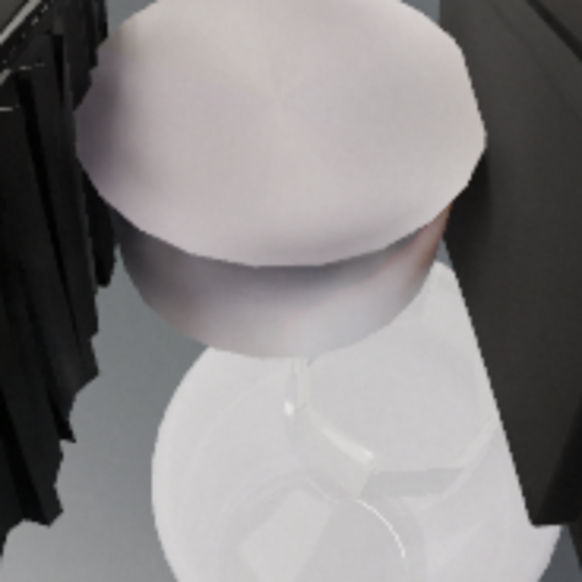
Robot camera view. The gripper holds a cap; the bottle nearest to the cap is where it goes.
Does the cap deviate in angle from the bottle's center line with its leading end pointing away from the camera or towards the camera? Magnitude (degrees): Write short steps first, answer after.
If it were straight, the cap would be seen about 32° from end-on
It's seen about 38° from end-on
Its top leans 38 - 32 = 6° away from the camera, so its leading end points towards the camera
Answer: 6 degrees towards
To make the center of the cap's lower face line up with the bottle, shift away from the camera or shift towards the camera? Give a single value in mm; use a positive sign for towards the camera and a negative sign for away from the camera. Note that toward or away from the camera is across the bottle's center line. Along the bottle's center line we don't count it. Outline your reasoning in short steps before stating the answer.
Leading end at (278, 216), bottle at (408, 361)
Gap along the axis ≈ 15.0 mm
Pushed straight on, it lands at (278, 286)
Its miss has a component of 54.3 px away from the camera
Scale that way ≈ 8.16 px/mm
Offset = 54.3 / 8.16 = 6.7 mm
Answer: 6.7
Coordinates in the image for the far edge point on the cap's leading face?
(304, 105)
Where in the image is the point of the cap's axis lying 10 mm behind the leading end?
(278, 146)
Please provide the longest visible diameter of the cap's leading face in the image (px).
322
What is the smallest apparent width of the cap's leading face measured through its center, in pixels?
255
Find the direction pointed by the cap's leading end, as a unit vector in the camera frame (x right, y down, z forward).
[0.04, 0.68, 0.73]
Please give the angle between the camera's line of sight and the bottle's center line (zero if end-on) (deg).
23
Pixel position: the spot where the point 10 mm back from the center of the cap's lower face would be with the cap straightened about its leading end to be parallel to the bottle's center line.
(278, 155)
